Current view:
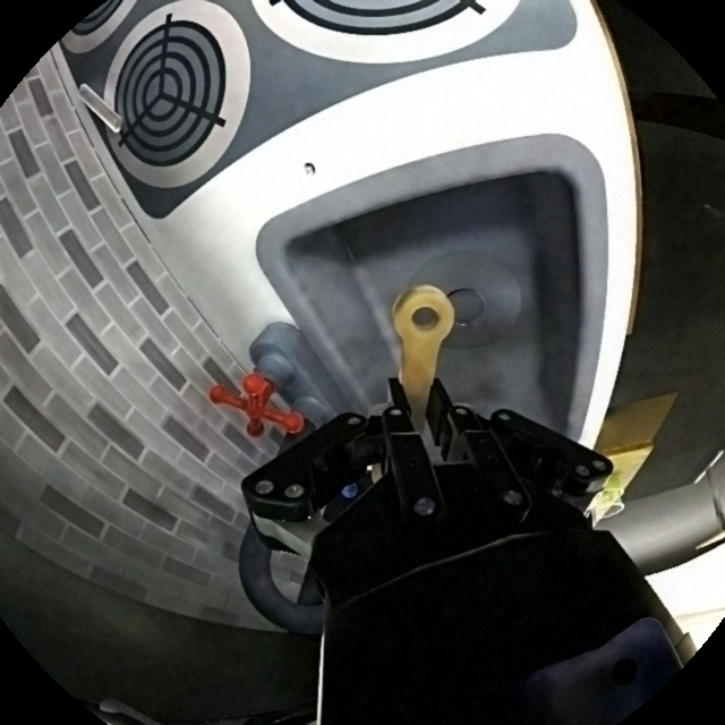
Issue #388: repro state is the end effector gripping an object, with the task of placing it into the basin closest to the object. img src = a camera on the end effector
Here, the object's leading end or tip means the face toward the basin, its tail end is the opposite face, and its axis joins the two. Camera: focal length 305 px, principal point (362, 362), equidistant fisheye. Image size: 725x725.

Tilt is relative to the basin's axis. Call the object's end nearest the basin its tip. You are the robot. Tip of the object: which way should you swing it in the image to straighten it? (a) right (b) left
a
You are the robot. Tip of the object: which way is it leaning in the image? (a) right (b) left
b
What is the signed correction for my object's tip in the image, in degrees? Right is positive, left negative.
15°
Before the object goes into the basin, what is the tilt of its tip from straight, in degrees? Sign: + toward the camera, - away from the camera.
-13°
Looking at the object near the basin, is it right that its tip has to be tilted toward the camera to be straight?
Yes
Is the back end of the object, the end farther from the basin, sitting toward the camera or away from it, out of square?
Toward the camera
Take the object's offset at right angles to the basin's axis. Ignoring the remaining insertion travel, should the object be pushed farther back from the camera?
No.
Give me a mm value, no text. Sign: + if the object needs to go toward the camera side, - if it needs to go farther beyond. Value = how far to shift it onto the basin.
9.7
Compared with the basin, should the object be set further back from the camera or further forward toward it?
Further forward
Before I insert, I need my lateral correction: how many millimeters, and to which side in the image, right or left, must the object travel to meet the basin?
29.8 mm, right
